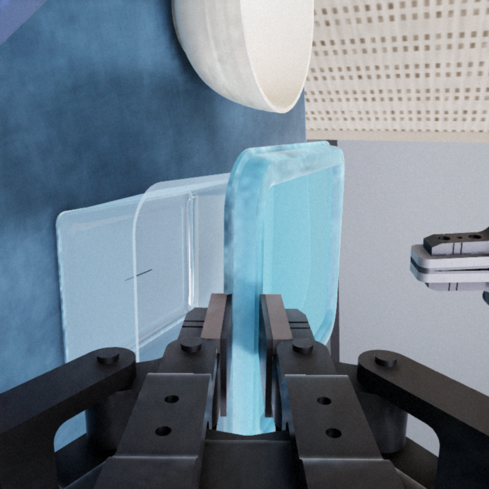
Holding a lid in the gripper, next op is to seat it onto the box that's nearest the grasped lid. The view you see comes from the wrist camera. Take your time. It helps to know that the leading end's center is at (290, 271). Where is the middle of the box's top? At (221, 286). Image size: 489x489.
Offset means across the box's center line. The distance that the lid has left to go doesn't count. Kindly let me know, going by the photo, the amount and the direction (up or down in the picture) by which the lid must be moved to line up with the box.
Down, 11.5 mm
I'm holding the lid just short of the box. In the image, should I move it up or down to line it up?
down
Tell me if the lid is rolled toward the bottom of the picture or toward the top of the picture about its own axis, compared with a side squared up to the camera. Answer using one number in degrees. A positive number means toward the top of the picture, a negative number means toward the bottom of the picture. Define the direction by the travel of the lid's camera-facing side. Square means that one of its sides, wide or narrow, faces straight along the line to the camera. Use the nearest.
-17
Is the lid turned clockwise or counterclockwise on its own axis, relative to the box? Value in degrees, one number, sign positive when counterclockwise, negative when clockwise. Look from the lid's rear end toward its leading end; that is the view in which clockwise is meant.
1
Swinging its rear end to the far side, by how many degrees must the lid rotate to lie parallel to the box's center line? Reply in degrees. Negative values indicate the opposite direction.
-1
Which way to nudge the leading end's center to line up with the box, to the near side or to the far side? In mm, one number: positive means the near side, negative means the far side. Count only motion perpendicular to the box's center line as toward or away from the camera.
-4.8
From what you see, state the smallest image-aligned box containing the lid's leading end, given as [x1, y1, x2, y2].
[223, 140, 331, 484]
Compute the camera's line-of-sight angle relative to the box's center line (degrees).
65
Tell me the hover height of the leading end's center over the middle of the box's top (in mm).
35.6
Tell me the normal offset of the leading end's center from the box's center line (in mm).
12.5
